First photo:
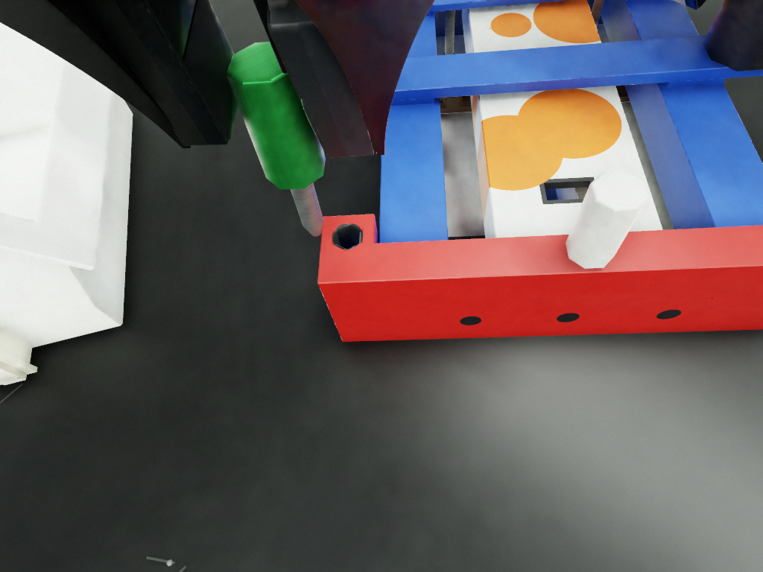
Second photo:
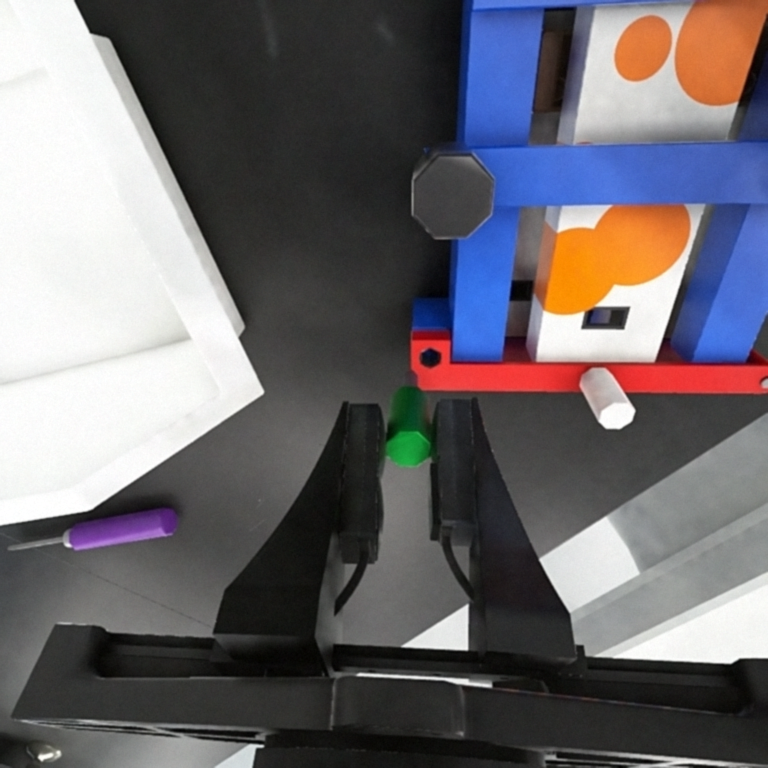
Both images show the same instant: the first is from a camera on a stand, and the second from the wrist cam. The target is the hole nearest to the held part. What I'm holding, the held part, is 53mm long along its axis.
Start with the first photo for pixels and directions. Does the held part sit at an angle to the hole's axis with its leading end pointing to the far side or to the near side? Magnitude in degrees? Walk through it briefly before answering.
Leading end at (316, 233)
50 mm back along its center line: (266, 73)
If it were straight, that would be at (262, 84)
The difference has a component of 9.6 px to the far side
At about 3.18 px/mm, that's 9.6 / 3.18 = 3.0 mm
Its back end leans asin(3.0 / 50) = 3° that way, so its leading end points to the near side
Final answer: near side, 3°

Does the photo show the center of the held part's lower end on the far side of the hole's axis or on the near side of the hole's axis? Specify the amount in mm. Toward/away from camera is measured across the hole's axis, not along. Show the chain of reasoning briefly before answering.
The first photo: leading end at (316, 233), hole at (347, 235)
The second photo: leading end at (411, 372), hole at (430, 357)
Let g be the gap along the axis, d the offset away from the first photo's camera, and s the offset to the right in the first photo
s ≈ -8.4 mm
In the first photo it looks 3.0 mm out along the axis: 0.6 g + 0.8 d + 0.04 s = 3.0
In the second photo it looks 5.7 mm out along the axis: 0.48 g - 0.84 d - 0.24 s = 5.7
Solving: g = 6.5 mm, d = -0.7 mm
Final answer: near side, 0.7 mm
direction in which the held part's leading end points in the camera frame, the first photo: [0.09, 0.55, 0.83]
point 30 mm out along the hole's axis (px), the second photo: (431, 398)
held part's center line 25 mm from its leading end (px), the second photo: (409, 403)
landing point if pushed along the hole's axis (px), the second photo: (411, 364)
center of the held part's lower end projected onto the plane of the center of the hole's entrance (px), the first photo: (321, 245)

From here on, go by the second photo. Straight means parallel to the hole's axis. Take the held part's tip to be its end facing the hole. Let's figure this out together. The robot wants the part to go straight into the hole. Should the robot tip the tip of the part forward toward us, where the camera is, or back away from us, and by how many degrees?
Forward toward us, 4 degrees.

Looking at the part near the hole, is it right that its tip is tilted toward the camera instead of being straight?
No
